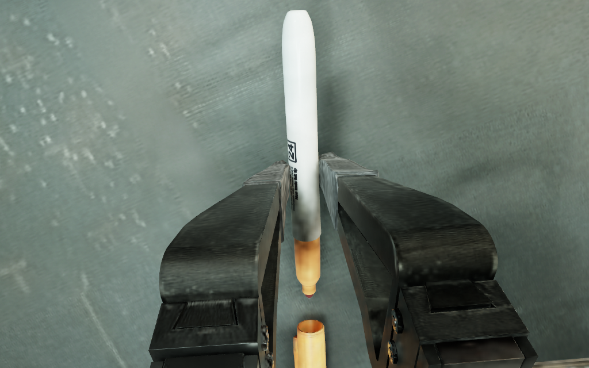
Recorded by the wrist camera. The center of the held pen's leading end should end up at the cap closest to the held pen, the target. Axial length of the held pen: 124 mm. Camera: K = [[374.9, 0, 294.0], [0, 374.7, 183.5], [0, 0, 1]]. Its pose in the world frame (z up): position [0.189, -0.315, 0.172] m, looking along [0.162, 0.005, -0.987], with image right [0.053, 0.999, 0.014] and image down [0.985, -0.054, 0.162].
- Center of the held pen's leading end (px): [309, 297]
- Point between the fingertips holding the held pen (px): [302, 164]
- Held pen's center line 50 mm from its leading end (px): [305, 206]
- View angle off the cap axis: 60°
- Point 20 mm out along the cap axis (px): [308, 286]
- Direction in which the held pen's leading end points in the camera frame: [0.05, 0.89, 0.46]
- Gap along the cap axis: 15 mm
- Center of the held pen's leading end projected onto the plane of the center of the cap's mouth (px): [310, 326]
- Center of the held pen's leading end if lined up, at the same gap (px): [308, 297]
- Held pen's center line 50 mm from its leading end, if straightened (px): [304, 193]
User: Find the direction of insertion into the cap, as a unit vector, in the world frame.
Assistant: [1.00, 0.00, 0.01]
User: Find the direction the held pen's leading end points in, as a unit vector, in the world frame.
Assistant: [0.95, 0.00, -0.31]
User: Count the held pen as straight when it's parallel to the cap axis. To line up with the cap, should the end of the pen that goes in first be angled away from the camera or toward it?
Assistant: toward
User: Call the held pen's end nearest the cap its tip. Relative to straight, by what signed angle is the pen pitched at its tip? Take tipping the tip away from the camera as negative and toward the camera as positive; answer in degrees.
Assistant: -18°
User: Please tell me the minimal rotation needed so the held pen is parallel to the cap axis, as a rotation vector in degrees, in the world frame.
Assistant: [0, -18, 0]
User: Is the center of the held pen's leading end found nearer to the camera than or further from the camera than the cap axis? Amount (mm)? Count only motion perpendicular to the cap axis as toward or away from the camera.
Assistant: 0 mm
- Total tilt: 18°
